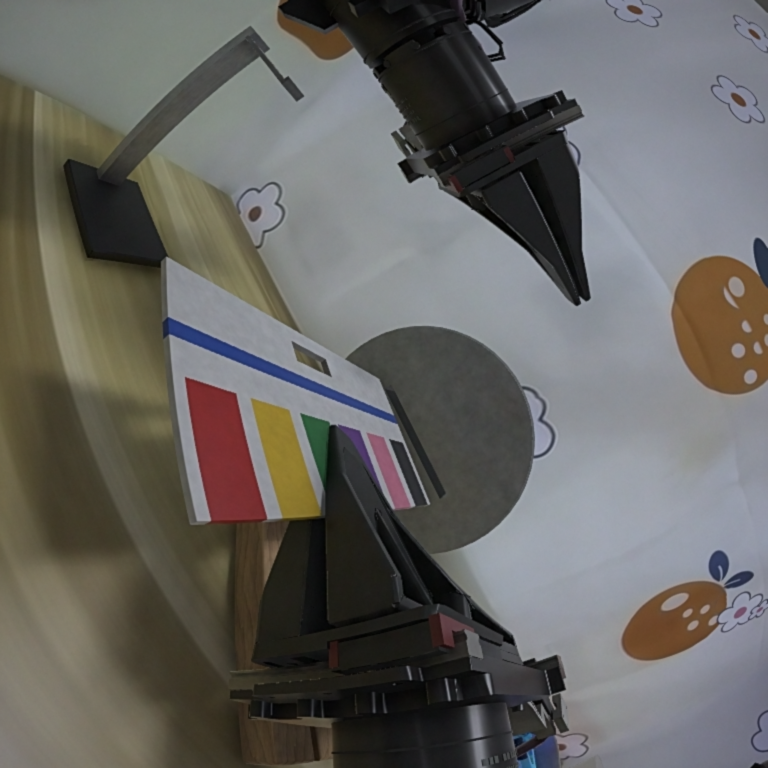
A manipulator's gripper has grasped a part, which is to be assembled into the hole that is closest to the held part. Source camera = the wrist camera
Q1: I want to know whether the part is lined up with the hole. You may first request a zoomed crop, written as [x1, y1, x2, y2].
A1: [80, 250, 510, 680]
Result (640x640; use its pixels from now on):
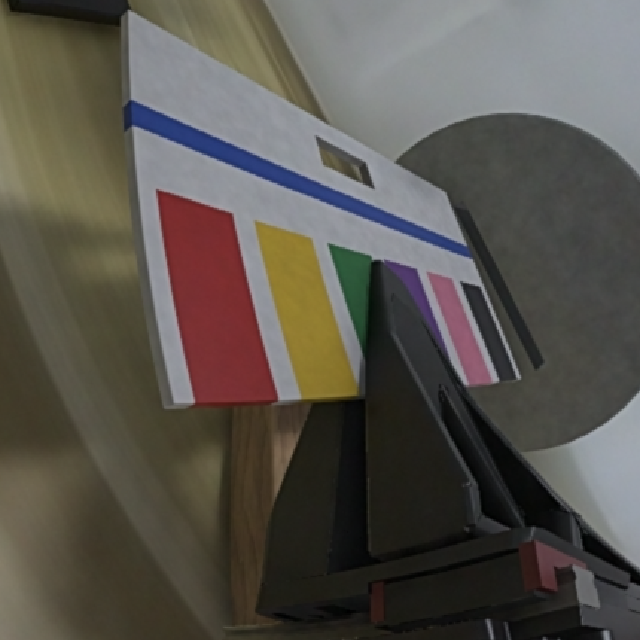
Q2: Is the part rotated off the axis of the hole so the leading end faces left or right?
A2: right
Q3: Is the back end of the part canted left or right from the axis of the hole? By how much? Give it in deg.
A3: 6° left
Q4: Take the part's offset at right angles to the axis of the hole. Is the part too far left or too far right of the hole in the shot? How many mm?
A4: Right, 1.5 mm
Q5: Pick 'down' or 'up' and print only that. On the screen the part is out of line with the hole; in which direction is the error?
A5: up
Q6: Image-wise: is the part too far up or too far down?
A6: Too far up
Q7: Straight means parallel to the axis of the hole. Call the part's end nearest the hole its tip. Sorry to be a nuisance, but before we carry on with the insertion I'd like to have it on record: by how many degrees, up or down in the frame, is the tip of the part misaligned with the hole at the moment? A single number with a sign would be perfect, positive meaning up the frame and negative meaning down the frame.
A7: -8°
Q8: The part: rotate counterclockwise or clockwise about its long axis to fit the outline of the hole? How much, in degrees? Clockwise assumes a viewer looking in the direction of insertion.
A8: 1° counterclockwise
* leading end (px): [478, 282]
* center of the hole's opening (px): [499, 284]
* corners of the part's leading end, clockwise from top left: [439, 195], [445, 192], [521, 377], [513, 380]
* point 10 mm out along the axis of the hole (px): [493, 285]
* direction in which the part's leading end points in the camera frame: [0.42, 0.24, 0.88]
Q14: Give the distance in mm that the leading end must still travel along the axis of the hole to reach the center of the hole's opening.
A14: Can't tell exactly at this size: probably 15 to 42 mm. A closer look would settle it.
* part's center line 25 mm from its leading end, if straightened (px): [456, 285]
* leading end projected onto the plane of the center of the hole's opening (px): [502, 279]
